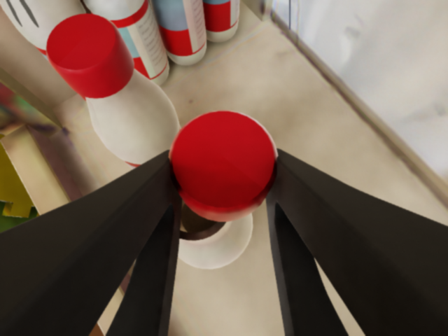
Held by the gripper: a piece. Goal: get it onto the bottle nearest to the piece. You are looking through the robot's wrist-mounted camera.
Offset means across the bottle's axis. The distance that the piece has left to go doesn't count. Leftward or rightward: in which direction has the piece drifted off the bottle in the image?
Rightward
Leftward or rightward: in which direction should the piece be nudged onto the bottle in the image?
Leftward
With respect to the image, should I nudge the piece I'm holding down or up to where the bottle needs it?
down
